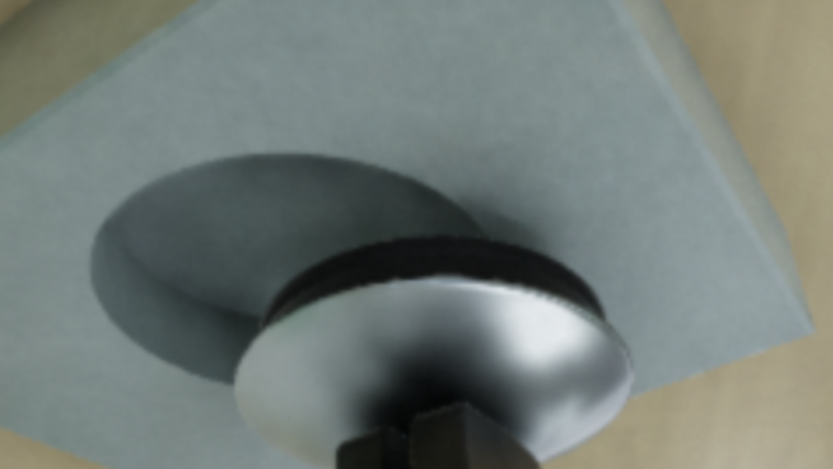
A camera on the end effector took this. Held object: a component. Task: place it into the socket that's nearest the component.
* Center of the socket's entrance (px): (305, 295)
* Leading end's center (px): (435, 345)
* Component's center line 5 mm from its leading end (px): (437, 377)
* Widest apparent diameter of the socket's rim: 412 px
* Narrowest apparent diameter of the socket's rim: 239 px
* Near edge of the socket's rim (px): (286, 153)
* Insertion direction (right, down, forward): [-0.10, -0.88, 0.47]
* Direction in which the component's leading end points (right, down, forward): [-0.08, -0.87, 0.48]
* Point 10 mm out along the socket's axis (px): (304, 357)
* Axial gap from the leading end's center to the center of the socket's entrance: 10 mm
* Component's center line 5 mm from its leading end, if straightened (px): (438, 377)
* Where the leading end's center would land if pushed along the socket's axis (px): (431, 287)
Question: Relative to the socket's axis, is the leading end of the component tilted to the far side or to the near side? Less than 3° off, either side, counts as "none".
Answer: none
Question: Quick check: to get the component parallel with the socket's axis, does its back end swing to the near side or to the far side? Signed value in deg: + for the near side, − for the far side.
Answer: -1
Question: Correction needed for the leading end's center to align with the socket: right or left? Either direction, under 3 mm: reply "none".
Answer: Left
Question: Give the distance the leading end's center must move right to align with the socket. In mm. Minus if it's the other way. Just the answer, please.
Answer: -17
